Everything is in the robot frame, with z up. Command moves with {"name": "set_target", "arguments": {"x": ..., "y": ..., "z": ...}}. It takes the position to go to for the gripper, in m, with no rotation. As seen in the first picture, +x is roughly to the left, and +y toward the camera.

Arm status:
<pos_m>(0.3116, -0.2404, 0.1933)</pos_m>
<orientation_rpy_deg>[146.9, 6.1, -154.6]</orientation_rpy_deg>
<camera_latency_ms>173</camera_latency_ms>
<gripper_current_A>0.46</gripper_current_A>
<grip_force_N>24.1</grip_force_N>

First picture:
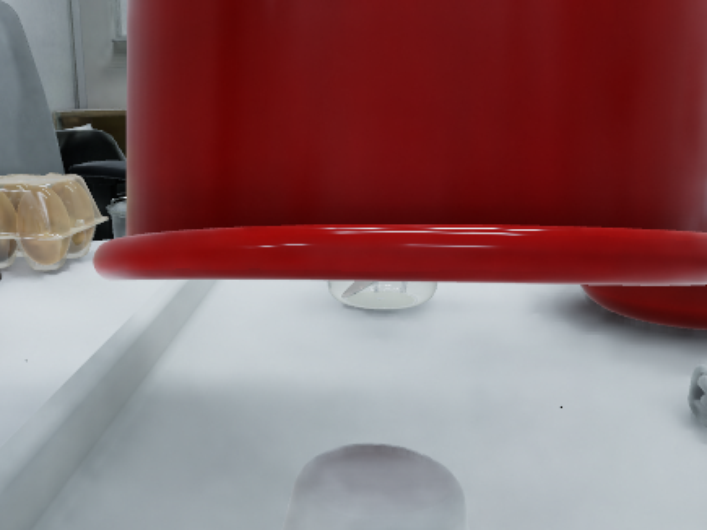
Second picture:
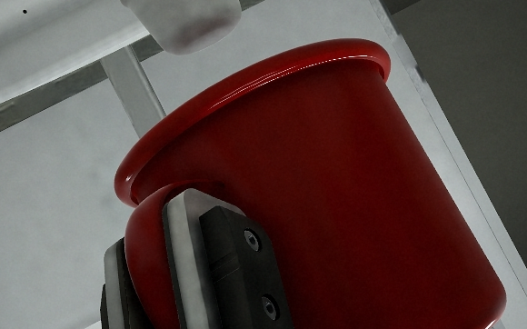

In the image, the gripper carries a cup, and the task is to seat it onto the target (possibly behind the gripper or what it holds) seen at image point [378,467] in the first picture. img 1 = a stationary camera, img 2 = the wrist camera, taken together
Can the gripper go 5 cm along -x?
{"name": "set_target", "arguments": {"x": 0.2616, "y": -0.2404, "z": 0.1933}}
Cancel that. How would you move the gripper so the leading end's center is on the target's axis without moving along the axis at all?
{"name": "set_target", "arguments": {"x": 0.3115, "y": -0.2369, "z": 0.1933}}
